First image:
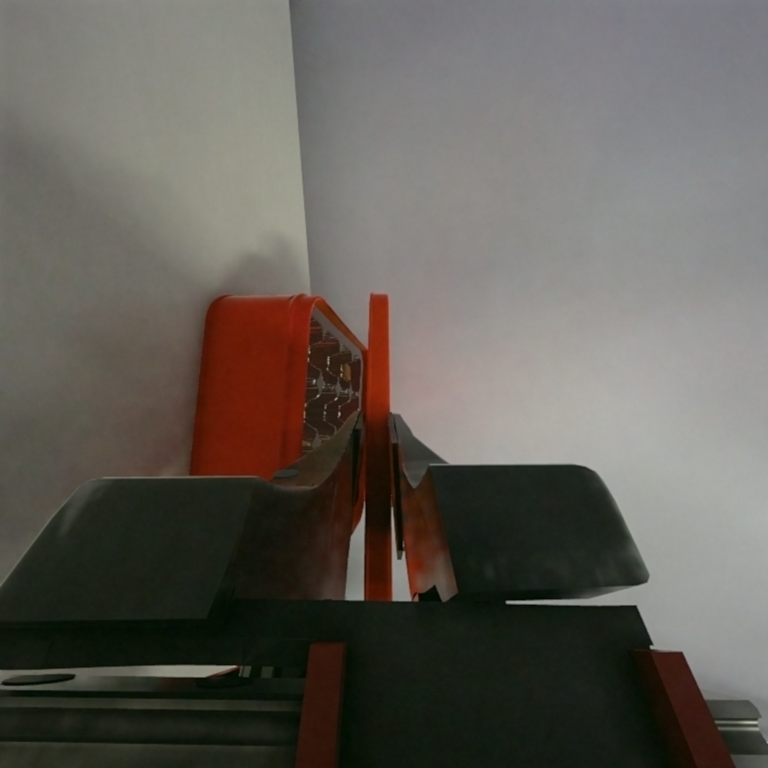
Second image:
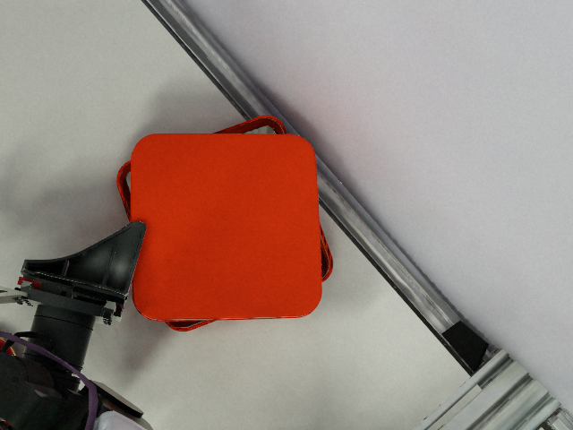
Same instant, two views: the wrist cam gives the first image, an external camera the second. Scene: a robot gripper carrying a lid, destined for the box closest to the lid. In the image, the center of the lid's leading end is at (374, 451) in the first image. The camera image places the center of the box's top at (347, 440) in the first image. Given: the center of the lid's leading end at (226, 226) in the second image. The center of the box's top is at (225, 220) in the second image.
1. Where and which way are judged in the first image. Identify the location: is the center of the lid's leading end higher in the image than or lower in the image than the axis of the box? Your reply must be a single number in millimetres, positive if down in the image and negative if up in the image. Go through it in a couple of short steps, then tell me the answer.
Leading end at (374, 451), box at (347, 440)
Gap along the axis ≈ 23.7 mm
Pushed straight on, it lands at (345, 449)
Its miss has a component of 9.5 px down in the image
Scale that way ≈ 1.25 px/mm
Offset = 9.5 / 1.25 = 7.6 mm
Final answer: 7.6
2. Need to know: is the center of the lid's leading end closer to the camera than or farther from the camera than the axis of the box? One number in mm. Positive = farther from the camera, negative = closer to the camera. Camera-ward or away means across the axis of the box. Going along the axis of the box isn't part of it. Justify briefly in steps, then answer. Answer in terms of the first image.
Leading end at (374, 451), box at (347, 440)
Gap along the axis ≈ 23.7 mm
Pushed straight on, it lands at (345, 449)
Its miss has a component of 0.2 px closer to the camera
Scale that way ≈ 0.31 px/mm
Offset = 0.2 / 0.31 = 0.6 mm
Final answer: -0.6
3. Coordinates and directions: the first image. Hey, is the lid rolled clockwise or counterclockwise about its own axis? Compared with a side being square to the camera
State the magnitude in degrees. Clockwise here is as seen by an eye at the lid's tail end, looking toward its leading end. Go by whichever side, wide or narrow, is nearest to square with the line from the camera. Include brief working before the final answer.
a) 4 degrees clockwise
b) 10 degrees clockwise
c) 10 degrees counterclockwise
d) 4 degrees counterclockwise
Across its leading end, its midline runs from (373, 593) to (375, 349)
Square to the camera, that would run from (374, 585) to (374, 341)
So it's rolled about 10° clockwise
Final answer: b
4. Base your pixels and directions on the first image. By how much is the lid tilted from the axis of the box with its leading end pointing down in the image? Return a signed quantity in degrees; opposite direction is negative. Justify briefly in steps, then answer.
Leading end at (374, 451)
10 mm back along its center line: (387, 451)
If it were straight, that would be at (387, 452)
The difference has a component of 0.8 px up in the image
At about 1.29 px/mm, that's 0.8 / 1.29 = 0.6 mm
Its tail end leans asin(0.6 / 10) = 3° that way, so its leading end points down in the image
Final answer: 3
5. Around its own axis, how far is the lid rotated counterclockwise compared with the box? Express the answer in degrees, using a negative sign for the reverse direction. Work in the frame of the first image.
-18
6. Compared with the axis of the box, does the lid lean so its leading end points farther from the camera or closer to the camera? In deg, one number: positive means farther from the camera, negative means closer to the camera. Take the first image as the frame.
-7
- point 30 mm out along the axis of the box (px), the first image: (383, 442)
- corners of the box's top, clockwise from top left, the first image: (310, 282), (371, 352), (364, 515), (284, 657)
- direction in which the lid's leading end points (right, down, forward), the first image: [-1.00, 0.01, 0.01]
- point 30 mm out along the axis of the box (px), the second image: (225, 217)
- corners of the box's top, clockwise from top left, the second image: (110, 166), (278, 109), (339, 275), (169, 336)
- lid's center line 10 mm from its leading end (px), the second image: (227, 224)
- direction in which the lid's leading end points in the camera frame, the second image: [-0.16, 0.20, 0.97]
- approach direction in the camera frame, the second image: [-0.06, 0.11, 0.99]
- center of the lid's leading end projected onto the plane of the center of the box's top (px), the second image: (226, 228)
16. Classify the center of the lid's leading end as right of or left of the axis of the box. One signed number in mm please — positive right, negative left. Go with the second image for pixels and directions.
1.0
